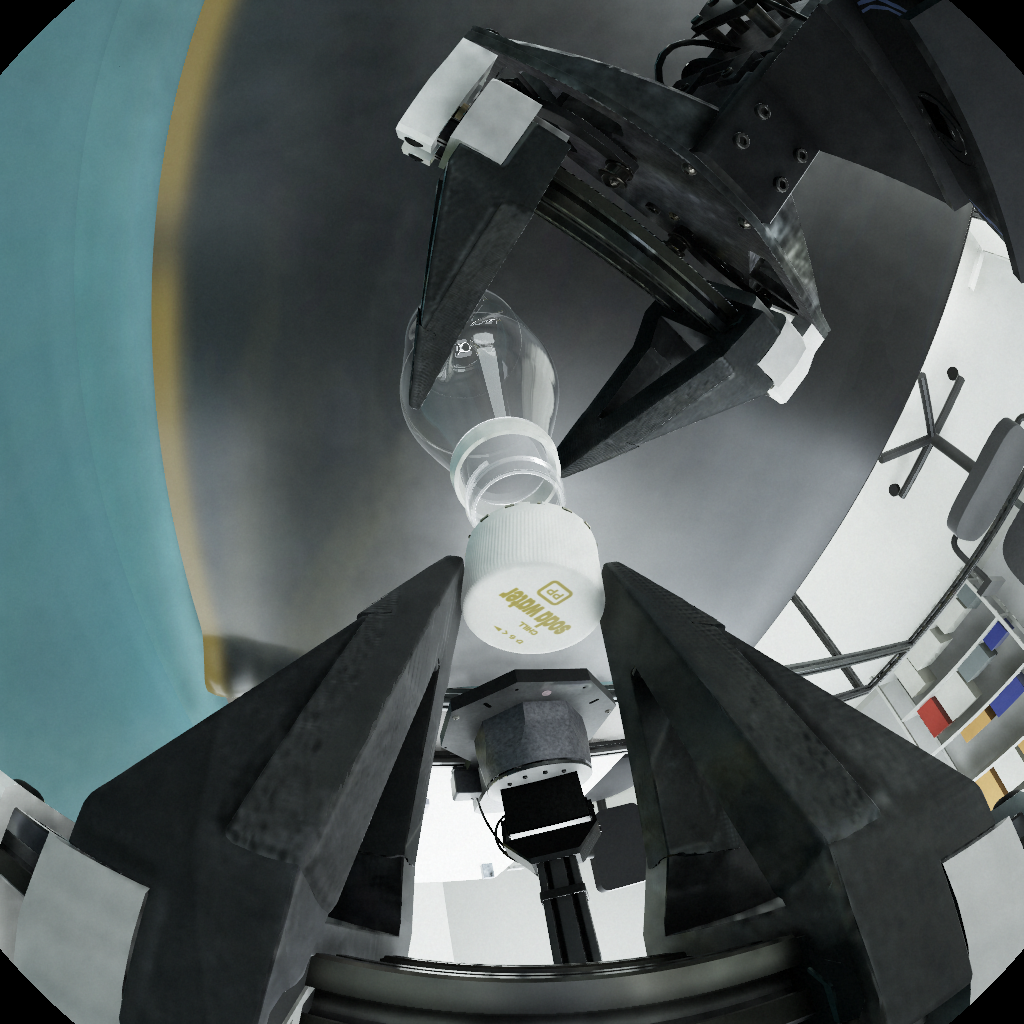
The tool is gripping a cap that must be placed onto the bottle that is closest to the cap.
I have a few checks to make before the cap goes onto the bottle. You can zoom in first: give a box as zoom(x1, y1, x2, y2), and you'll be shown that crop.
zoom(410, 420, 640, 650)
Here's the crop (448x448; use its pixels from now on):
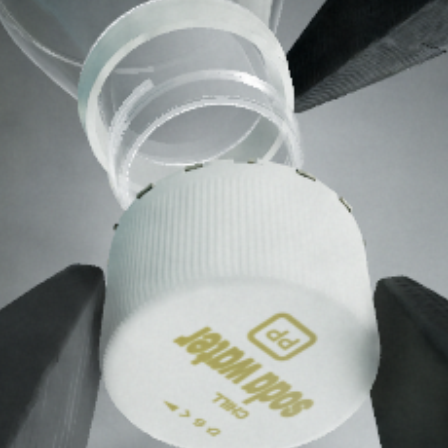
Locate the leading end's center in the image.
(236, 261)
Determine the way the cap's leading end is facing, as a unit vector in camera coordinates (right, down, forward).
[0.01, -0.60, 0.80]
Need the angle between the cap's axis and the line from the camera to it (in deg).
42
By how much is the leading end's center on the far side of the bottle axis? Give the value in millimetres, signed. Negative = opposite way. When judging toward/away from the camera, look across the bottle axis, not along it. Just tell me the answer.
2.4
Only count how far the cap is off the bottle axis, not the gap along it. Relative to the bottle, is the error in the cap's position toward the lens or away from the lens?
Away from the lens
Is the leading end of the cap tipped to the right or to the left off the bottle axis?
right
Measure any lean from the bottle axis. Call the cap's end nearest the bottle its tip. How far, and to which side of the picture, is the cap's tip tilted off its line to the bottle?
11° to the right
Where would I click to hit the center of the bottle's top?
(212, 177)
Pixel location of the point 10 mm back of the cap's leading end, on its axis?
(238, 321)
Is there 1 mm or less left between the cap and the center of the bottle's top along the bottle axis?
no
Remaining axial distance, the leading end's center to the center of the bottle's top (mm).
14.1 mm
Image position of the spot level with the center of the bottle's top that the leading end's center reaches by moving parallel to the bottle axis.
(214, 192)
